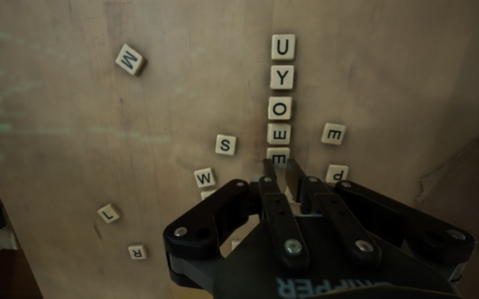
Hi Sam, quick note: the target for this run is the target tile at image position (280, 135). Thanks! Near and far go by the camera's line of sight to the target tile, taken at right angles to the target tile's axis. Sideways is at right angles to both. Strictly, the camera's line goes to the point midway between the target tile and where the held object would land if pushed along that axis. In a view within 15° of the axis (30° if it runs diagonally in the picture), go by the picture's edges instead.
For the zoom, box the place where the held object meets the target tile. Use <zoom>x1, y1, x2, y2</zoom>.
<zoom>230, 110, 330, 210</zoom>
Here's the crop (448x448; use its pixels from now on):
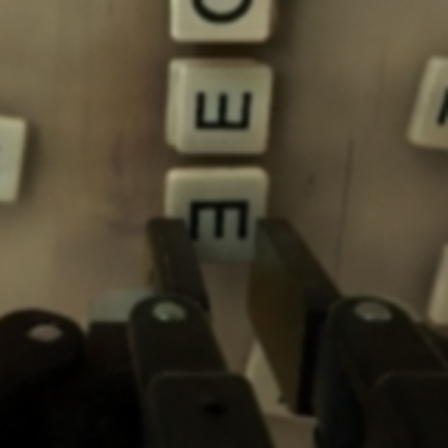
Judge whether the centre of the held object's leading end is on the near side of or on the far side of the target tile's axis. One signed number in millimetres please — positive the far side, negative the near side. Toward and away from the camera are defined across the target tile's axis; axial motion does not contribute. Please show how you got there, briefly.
Leading end at (213, 212), target tile at (224, 111)
Gap along the axis ≈ 14.2 mm
Pushed straight on, it lands at (202, 189)
Its miss has a component of 57.6 px to the far side
Scale that way ≈ 4.5 px/mm
Offset = 57.6 / 4.5 = 12.8 mm
Answer: 12.8
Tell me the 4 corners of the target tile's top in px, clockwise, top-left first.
(180, 65), (274, 66), (267, 156), (176, 155)
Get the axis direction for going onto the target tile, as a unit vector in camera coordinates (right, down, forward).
[0.03, -0.31, 0.95]
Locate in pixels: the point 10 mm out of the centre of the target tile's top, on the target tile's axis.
(233, 123)
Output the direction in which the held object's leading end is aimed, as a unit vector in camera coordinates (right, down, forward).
[0.00, -0.29, 0.96]
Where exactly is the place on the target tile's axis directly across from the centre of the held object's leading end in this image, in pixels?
(237, 128)
